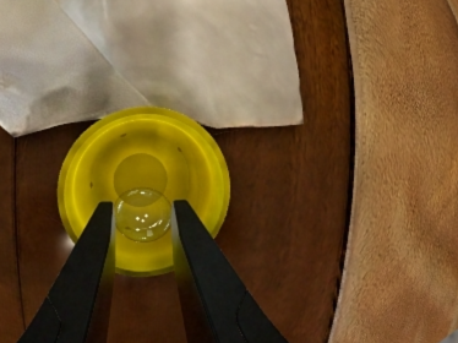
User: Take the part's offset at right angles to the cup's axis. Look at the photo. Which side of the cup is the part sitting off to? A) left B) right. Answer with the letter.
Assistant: A

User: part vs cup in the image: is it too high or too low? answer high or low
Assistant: low

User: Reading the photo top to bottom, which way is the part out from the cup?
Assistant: Toward the bottom

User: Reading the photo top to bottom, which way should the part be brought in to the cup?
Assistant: Toward the top

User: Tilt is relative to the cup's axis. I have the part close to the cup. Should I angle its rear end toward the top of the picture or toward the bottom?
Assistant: Top

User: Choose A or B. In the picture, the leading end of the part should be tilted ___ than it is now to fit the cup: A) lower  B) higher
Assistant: A
